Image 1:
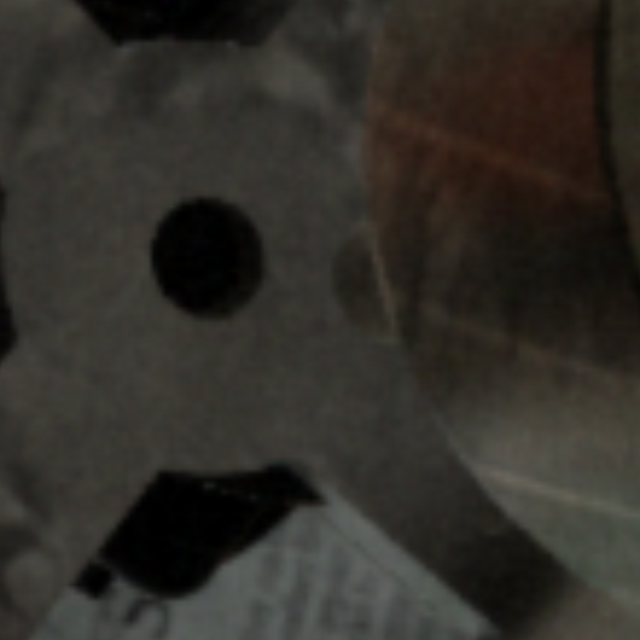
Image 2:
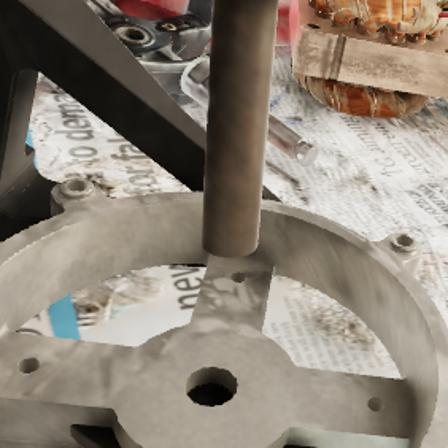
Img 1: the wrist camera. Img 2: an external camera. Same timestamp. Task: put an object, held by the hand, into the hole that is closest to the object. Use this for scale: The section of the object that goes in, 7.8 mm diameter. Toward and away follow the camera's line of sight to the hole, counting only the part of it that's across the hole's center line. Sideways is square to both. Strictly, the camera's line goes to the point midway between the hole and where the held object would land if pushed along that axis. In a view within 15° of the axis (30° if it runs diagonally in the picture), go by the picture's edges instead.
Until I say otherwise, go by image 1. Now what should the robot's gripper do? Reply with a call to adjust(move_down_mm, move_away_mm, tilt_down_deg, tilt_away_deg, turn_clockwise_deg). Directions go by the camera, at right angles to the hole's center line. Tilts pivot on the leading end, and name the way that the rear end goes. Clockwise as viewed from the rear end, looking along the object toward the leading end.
adjust(0.2, 0.3, 8, -1, 0)
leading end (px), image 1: (391, 279)
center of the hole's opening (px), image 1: (208, 258)
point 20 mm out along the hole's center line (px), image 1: (325, 274)
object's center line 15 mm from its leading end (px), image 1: (510, 255)
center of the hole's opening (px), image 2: (211, 386)
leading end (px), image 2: (229, 243)
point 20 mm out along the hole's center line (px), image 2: (224, 297)
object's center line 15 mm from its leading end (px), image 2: (236, 148)
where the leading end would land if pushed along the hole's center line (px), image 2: (209, 385)
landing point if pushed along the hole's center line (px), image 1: (204, 254)
